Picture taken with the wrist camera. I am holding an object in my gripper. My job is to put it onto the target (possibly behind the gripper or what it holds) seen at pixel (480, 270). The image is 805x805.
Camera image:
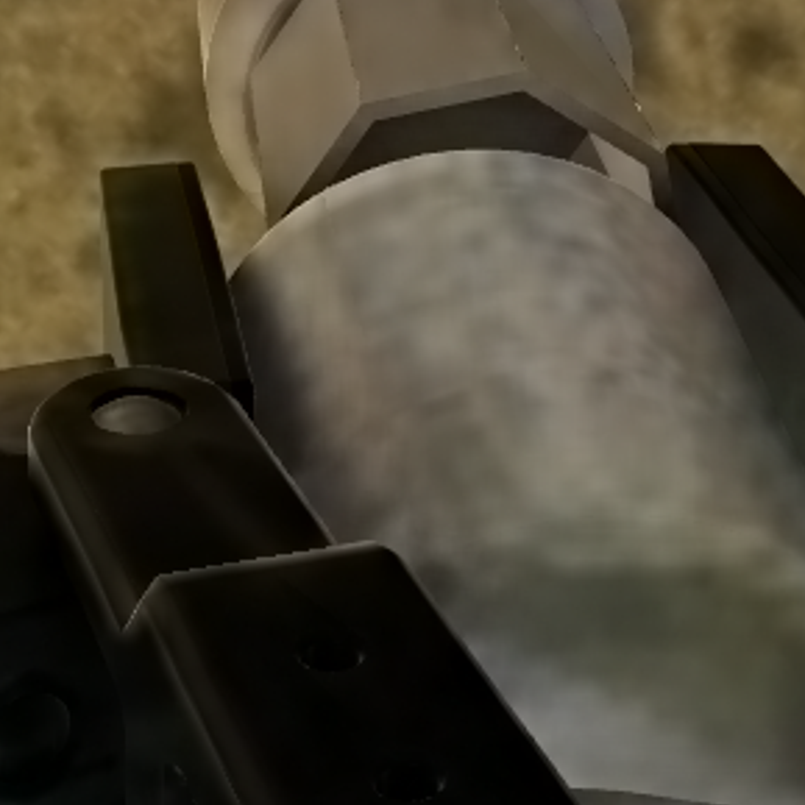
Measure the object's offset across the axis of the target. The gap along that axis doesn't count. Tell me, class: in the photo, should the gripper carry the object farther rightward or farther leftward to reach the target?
It should carry it farther rightward.
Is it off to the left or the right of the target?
left
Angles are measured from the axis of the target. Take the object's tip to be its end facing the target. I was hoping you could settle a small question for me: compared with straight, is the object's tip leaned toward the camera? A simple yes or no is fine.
Yes
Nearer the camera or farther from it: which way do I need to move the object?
Nearer the camera.
